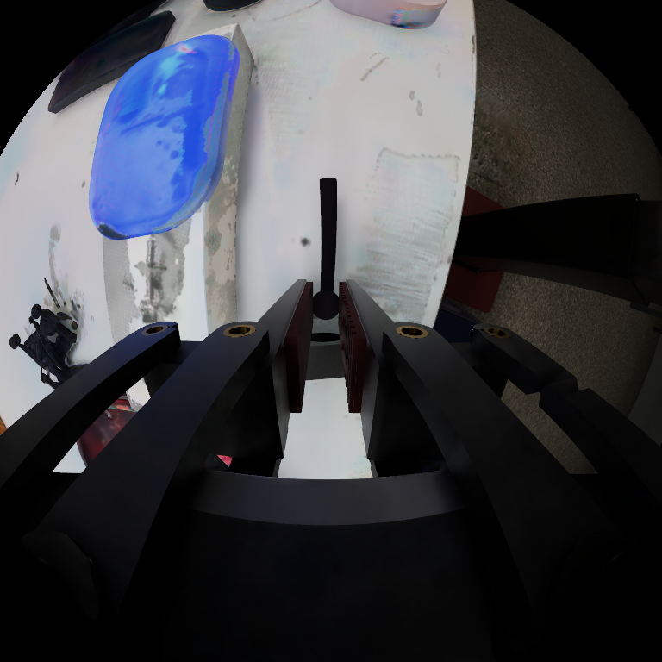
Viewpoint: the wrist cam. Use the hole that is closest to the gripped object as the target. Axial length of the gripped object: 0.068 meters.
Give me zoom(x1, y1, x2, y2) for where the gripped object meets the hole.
zoom(240, 220, 400, 380)
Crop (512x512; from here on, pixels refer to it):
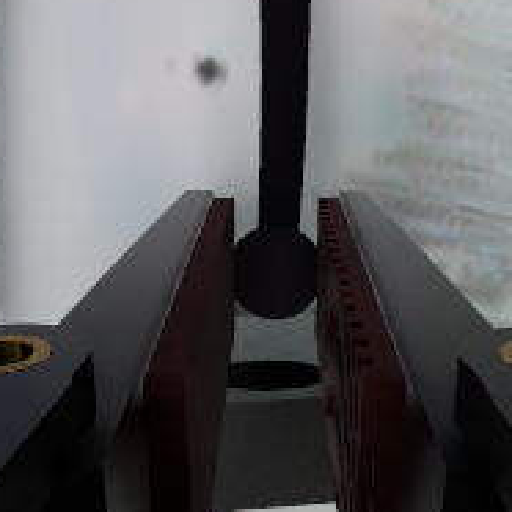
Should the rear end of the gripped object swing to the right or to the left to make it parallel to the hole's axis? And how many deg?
1° left
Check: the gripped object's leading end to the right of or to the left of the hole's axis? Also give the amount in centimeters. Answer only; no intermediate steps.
0.1 cm right
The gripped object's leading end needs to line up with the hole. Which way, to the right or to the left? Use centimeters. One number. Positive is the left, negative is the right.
0.1
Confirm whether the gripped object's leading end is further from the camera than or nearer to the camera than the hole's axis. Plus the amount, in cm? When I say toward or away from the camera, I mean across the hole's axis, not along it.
0.2 cm nearer
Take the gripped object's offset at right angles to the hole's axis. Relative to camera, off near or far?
Near
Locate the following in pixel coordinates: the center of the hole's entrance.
(267, 374)
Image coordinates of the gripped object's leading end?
(275, 319)
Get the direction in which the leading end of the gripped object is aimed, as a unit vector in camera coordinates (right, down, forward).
[-0.01, 0.95, 0.31]
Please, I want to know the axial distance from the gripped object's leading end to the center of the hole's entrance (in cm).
0.9
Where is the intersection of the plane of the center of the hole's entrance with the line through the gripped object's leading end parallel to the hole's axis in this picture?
(276, 378)
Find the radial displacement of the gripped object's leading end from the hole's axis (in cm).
0.3
